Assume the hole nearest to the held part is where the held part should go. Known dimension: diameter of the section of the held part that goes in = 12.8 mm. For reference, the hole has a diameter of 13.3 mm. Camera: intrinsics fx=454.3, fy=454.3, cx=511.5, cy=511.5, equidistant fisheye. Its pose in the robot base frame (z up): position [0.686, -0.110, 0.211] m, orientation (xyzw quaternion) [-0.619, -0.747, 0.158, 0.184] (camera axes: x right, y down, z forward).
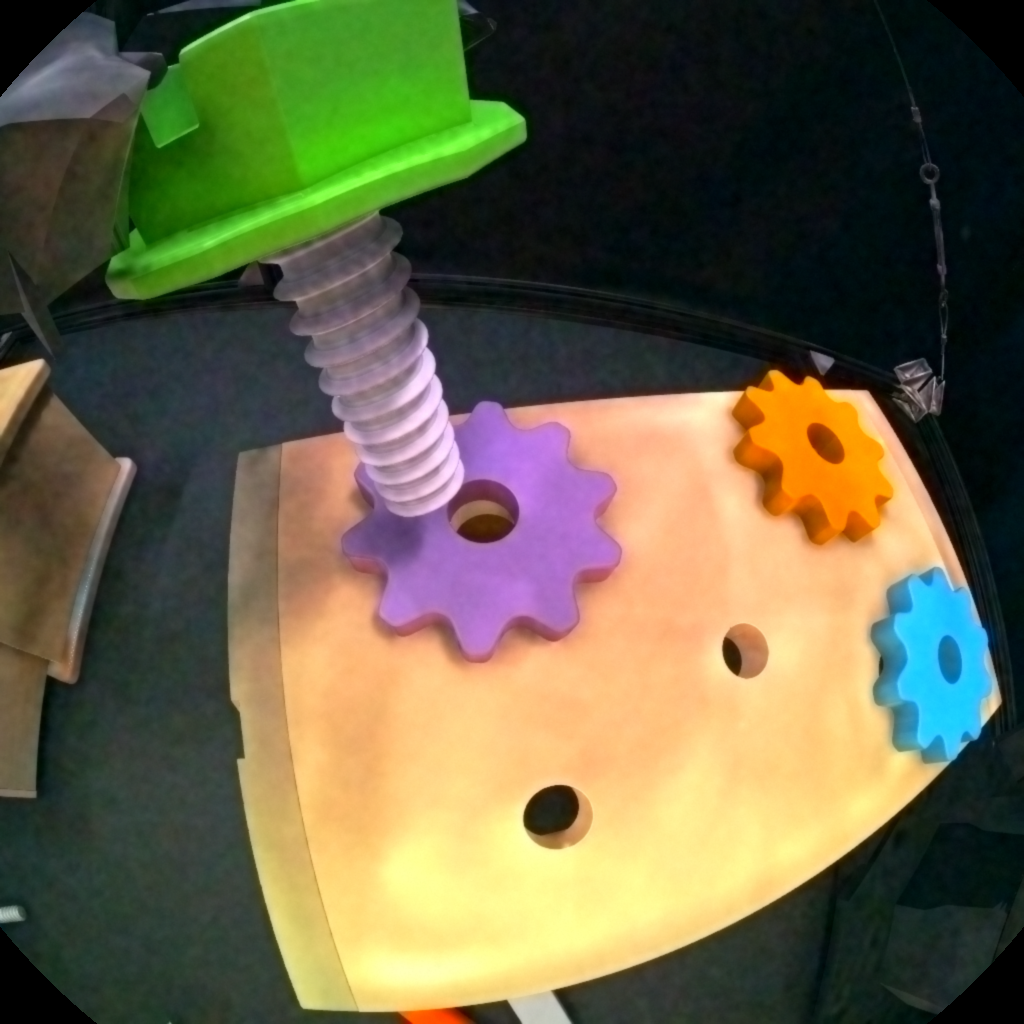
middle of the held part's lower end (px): (420, 491)
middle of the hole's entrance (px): (483, 509)
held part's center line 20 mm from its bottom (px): (380, 396)
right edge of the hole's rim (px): (519, 507)
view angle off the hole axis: 28°
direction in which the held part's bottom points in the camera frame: [0.07, 0.50, 0.86]
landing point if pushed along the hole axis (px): (429, 537)
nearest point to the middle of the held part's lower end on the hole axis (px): (485, 459)
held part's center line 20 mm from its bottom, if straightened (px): (405, 401)
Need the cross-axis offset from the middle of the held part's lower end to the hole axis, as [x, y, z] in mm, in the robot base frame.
[-7.5, 8.4, 0.0]
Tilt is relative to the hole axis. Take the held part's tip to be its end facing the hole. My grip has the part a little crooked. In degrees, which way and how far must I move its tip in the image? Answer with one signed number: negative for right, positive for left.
8°
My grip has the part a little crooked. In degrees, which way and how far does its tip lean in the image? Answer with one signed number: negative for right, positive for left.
-8°
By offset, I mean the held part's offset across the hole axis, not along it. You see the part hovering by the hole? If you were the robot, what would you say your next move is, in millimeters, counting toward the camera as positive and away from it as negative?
-4.9 mm
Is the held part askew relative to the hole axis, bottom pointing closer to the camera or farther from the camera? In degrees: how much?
4° closer
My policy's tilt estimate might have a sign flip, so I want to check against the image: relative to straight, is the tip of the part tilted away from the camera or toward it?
The tip is tilted toward the camera.
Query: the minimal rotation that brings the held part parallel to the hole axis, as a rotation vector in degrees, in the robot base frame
[-9, 1, 0]
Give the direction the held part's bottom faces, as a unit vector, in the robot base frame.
[0.02, 0.16, -0.99]
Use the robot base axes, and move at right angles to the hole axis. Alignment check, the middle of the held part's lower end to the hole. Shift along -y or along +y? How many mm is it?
8.4 mm +y
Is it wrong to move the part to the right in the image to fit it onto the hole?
No
